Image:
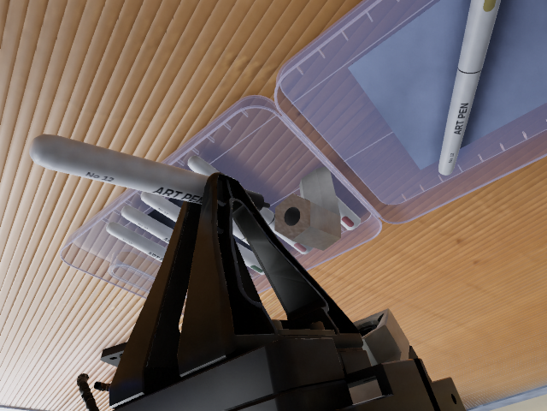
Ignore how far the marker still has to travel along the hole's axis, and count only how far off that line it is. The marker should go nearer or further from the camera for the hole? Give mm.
Further, 4.2 mm.
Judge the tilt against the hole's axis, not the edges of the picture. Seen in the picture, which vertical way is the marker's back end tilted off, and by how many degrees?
Down, 6°
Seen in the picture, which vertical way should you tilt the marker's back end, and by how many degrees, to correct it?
Up, 6°
